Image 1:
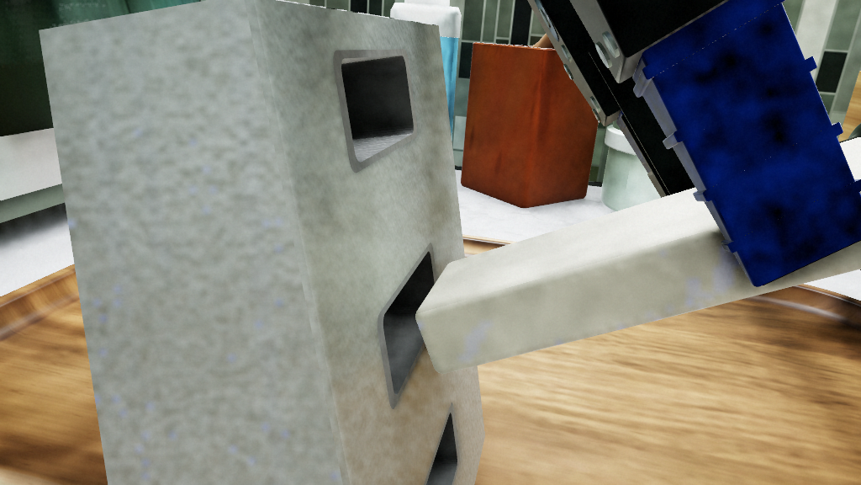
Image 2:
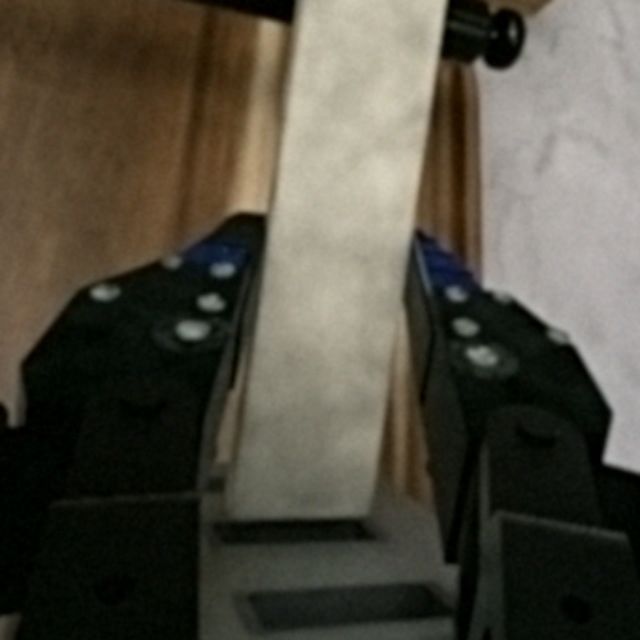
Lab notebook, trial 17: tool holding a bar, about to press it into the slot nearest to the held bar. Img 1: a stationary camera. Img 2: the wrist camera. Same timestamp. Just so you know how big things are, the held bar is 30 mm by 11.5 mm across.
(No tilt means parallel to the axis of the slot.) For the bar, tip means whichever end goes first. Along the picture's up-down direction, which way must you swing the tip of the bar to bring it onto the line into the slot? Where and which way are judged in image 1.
Upward
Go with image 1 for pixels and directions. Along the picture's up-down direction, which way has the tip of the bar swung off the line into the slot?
Downward
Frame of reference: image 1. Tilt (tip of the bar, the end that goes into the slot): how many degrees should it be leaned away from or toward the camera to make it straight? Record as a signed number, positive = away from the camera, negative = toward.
-3°
